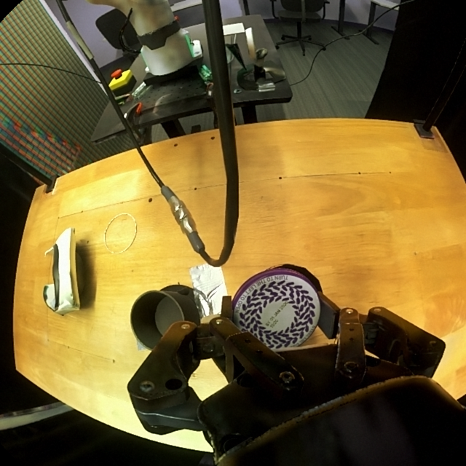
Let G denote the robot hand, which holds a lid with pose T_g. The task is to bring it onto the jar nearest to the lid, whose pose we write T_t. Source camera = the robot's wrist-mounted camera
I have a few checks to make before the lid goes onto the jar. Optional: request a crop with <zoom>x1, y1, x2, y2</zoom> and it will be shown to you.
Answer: <zoom>190, 240, 370, 420</zoom>
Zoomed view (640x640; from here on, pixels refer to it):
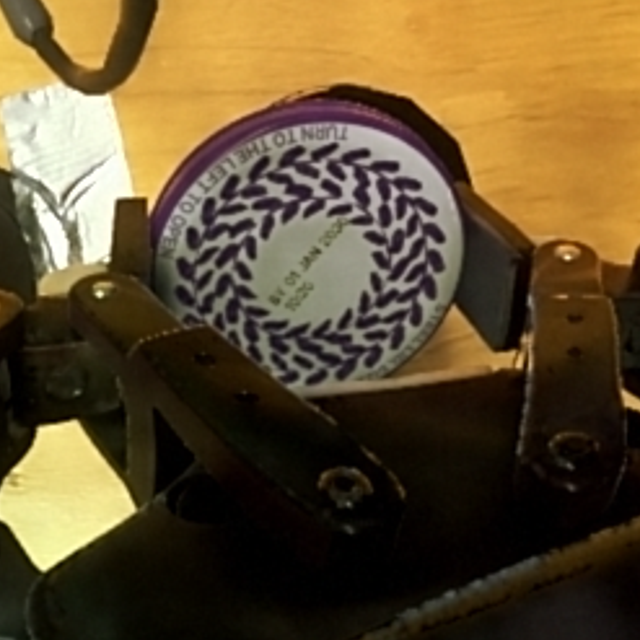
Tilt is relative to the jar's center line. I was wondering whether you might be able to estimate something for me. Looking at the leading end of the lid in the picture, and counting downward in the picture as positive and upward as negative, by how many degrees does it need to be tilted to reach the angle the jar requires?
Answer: +24°
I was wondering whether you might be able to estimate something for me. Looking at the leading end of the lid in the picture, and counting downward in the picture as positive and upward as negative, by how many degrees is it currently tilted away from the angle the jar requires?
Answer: -24°
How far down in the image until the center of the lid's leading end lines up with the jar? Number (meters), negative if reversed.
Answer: -0.0084
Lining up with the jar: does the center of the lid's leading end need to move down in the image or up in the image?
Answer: up
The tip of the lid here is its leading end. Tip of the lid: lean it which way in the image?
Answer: Right
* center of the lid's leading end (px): (304, 254)
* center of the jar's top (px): (349, 213)
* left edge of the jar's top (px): (217, 218)
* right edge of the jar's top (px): (478, 203)
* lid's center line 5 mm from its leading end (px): (309, 265)
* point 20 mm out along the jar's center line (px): (357, 211)
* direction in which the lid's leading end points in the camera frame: [-0.02, -0.08, 1.00]
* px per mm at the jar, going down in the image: 4.4
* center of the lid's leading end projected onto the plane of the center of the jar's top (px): (303, 252)
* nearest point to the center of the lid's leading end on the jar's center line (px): (355, 212)
